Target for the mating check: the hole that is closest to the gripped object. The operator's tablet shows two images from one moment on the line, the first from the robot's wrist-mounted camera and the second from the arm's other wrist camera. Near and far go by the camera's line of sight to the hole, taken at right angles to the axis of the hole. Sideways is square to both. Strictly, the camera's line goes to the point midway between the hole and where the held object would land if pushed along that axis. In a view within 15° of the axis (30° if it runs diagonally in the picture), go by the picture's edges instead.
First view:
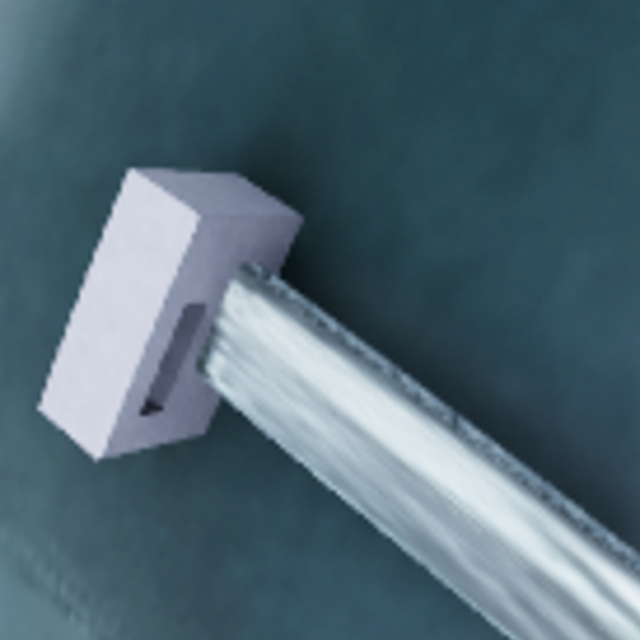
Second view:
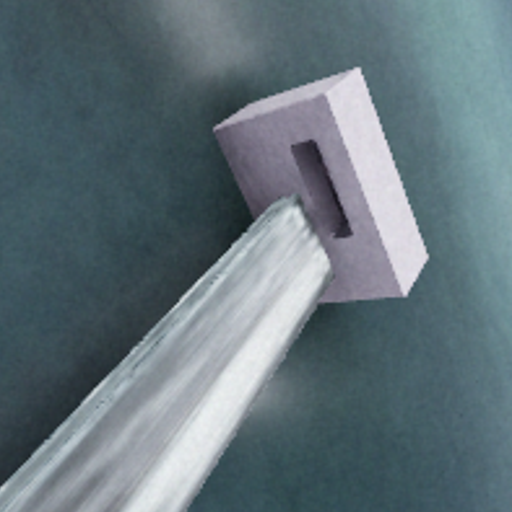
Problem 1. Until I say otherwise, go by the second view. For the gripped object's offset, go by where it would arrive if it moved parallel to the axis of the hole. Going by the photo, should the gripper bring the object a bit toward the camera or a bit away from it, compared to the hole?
A bit toward the camera, 12.9 mm.
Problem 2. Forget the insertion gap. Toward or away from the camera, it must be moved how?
Toward the camera
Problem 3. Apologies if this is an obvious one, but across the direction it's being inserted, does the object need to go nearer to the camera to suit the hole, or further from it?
nearer
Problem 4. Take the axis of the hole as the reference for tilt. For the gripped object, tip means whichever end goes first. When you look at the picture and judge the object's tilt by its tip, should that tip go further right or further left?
The tip should go further right.
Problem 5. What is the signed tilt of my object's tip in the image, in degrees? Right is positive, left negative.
-2°
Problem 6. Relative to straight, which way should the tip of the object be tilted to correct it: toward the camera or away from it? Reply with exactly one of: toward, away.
toward
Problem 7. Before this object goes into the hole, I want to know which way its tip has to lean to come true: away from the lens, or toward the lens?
Toward the lens
